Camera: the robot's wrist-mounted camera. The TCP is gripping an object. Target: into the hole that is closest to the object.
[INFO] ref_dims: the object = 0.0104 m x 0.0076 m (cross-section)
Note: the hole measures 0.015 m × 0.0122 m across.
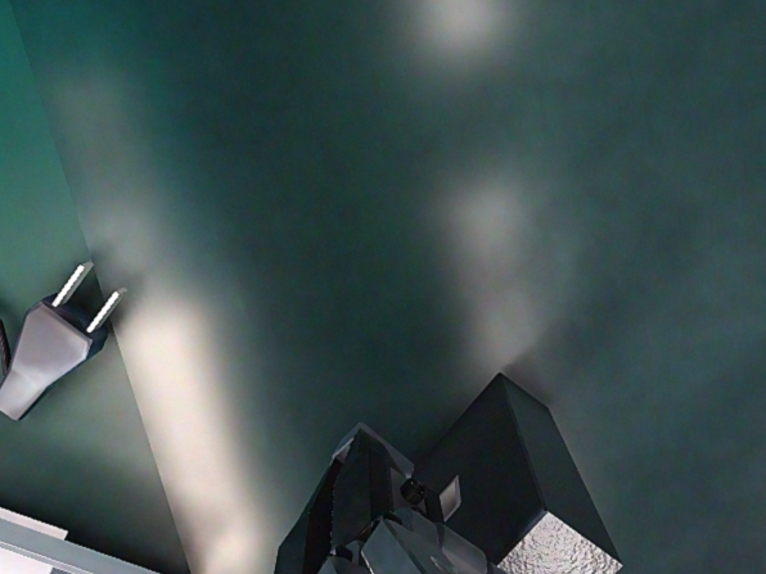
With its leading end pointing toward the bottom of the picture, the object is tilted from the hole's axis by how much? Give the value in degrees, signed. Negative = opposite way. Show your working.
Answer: Leading end at (401, 484)
10 mm back along its center line: (373, 461)
If it were straight, that would be at (371, 464)
The difference has a component of 2.6 px toward the top of the picture
At about 3.79 px/mm, that's 2.6 / 3.79 = 0.7 mm
Its rear end leans asin(0.7 / 10) = 4° that way, so its leading end points toward the bottom of the picture
=> 4
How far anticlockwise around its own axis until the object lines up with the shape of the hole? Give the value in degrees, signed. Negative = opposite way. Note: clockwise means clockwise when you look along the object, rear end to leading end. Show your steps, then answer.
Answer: Across its leading end, its midline runs from (389, 493) to (412, 475)
Matched to the hole, that would run from (388, 497) to (413, 471)
So it's rolled about 18° clockwise
=> 18
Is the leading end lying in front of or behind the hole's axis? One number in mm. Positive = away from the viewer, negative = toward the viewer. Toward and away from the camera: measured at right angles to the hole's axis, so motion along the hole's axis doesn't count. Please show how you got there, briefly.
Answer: Leading end at (401, 484), hole at (438, 512)
Gap along the axis ≈ 13.7 mm
Pushed straight in, it lands at (441, 512)
Its miss has a component of 2.2 px toward the viewer
Scale that way ≈ 1.32 px/mm
Offset = 2.2 / 1.32 = 1.7 mm
=> -1.7
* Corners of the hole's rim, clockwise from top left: (454, 481), (457, 505), (422, 544), (421, 518)
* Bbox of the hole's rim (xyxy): [421, 481, 457, 544]
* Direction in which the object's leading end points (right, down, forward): [0.76, 0.64, 0.10]
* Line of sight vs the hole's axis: 69 degrees
